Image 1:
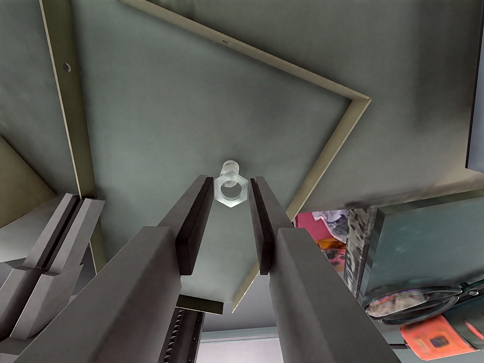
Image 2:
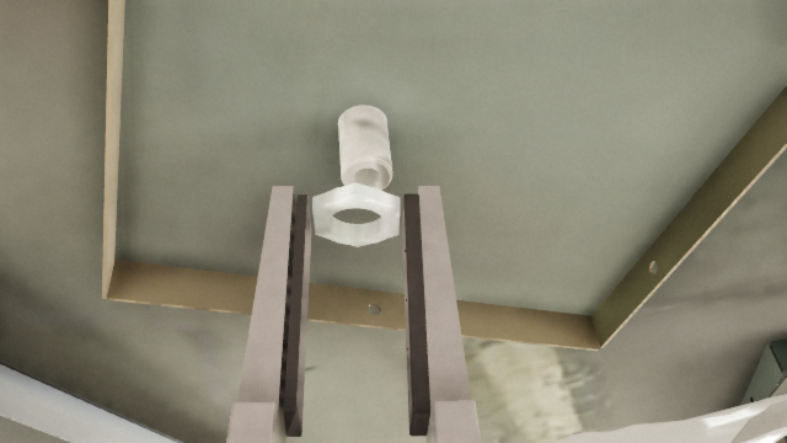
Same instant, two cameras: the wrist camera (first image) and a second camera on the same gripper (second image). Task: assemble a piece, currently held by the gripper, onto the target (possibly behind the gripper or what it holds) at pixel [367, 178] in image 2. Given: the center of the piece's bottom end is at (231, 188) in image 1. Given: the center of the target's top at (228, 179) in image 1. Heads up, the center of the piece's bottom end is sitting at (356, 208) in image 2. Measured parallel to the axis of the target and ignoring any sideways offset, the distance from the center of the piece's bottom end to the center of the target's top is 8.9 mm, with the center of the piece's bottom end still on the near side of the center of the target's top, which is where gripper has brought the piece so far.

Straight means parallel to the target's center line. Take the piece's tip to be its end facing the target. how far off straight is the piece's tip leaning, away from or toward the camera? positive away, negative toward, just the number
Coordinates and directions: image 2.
-9°

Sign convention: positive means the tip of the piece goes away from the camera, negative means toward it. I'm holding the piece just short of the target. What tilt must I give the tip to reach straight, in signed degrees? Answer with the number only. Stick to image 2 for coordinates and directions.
9

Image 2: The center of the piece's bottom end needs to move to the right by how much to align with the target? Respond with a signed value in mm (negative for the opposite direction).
2.6

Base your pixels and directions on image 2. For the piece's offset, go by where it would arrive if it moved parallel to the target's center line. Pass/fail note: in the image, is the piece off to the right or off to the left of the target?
Off to the left

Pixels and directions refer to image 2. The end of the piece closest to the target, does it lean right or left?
It leans right.

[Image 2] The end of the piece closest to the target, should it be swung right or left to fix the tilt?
It should be swung left.
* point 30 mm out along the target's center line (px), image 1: (220, 214)
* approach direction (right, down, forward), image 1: [0.03, -0.48, 0.88]
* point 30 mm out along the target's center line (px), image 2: (376, 292)
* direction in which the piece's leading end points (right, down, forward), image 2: [-0.01, -0.84, 0.54]
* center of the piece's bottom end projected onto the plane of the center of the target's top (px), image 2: (354, 178)
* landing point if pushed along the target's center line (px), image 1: (232, 180)
